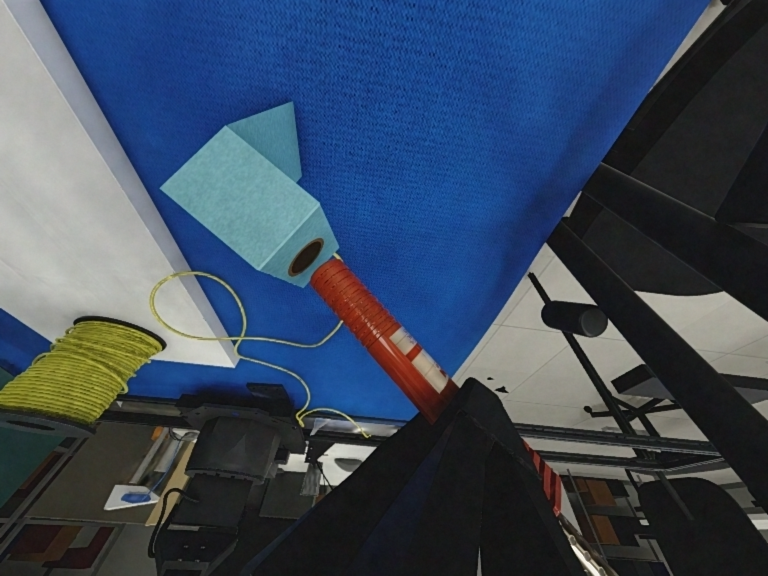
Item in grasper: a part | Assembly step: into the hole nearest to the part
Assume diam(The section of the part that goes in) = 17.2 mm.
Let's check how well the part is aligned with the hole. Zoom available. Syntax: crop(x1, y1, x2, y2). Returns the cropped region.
crop(250, 190, 460, 400)
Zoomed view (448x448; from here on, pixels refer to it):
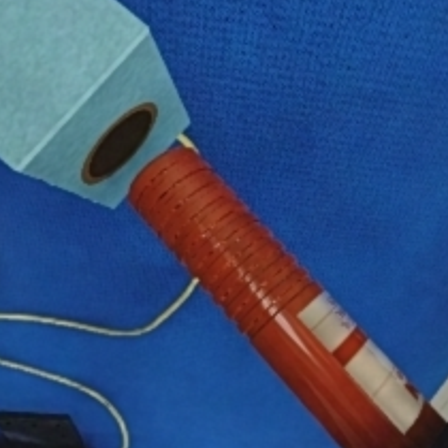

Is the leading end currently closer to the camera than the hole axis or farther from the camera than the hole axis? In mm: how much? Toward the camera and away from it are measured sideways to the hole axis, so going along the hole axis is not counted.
2.4 mm closer

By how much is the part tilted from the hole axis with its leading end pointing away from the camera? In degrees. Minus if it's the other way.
8

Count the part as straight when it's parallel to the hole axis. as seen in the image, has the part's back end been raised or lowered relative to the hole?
it's been lowered.

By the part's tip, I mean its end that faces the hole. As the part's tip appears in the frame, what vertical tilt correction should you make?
Tip tilted down

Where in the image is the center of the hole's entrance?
(121, 144)

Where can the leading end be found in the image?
(160, 174)

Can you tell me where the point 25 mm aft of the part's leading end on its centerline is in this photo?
(242, 265)

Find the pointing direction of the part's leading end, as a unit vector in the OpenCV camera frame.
[-0.67, -0.72, 0.18]

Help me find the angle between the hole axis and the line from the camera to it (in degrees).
70

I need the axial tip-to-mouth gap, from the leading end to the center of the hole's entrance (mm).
10.8

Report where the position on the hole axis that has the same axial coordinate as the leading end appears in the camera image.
(161, 177)

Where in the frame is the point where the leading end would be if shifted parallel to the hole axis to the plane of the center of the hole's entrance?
(119, 140)

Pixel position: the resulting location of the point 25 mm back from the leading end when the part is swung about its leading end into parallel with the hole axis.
(256, 253)
